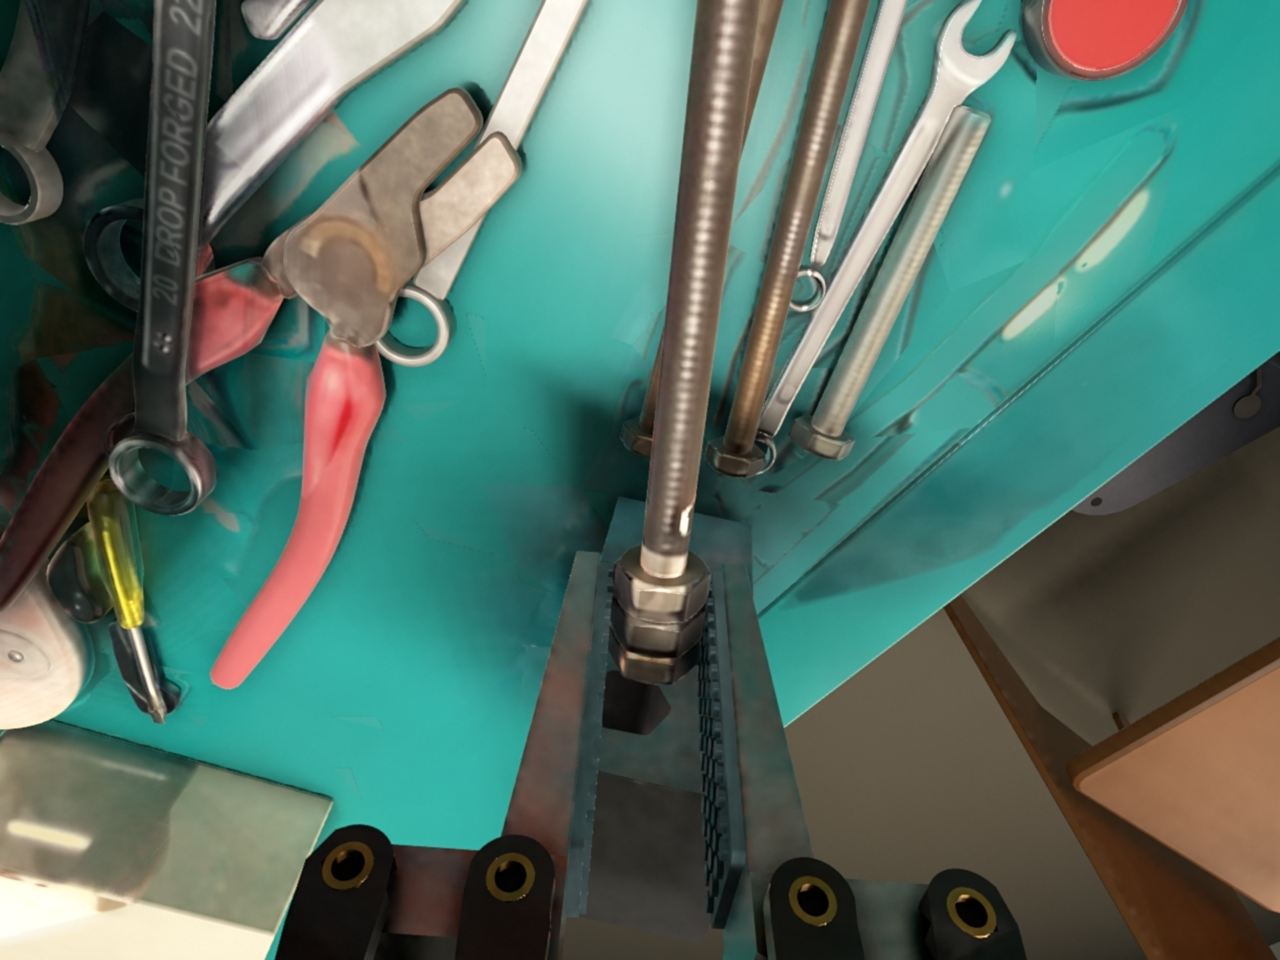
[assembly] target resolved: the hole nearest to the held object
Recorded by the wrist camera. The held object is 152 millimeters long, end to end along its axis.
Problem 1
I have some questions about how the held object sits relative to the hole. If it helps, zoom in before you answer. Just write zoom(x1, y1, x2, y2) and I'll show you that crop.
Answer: zoom(420, 250, 1040, 870)
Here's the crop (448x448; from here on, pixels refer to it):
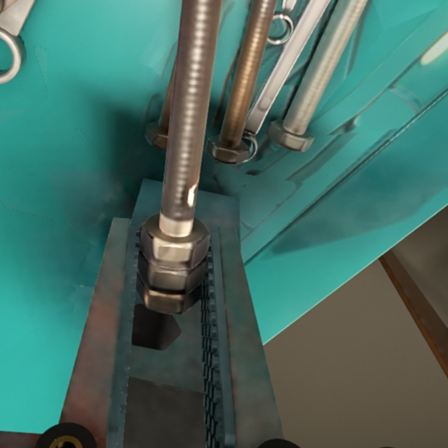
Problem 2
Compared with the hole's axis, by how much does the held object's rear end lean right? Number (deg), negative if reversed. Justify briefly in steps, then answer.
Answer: Leading end at (167,294)
50 mm back along its center line: (186,134)
If it were straight, that would be at (205,142)
The difference has a component of 20.2 px left
At about 4.12 px/mm, that's 20.2 / 4.12 = 4.9 mm
Its rear end leans asin(4.9 / 50) = 6° that way, so its leading end points right
=> -6
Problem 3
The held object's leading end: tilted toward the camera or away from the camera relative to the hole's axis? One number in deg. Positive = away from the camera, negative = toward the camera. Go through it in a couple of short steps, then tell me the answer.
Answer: Leading end at (167,294)
50 mm back along its center line: (186,134)
If it were straight, that would be at (205,142)
The difference has a component of 5.2 px away from the camera
At about 1.83 px/mm, that's 5.2 / 1.83 = 2.8 mm
Its rear end leans asin(2.8 / 50) = 3° that way, so its leading end points toward the camera
=> -3
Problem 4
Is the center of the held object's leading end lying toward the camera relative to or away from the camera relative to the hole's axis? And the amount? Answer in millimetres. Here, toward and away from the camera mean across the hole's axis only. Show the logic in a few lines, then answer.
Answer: Leading end at (167,294), hole at (150,326)
Gap along the axis ≈ 24.3 mm
Pushed straight in, it lands at (153,352)
Its miss has a component of 25.0 px toward the camera
Scale that way ≈ 2.42 px/mm
Offset = 25.0 / 2.42 = 10.3 mm
=> 10.3 mm toward
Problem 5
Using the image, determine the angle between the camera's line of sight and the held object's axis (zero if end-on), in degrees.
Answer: 51
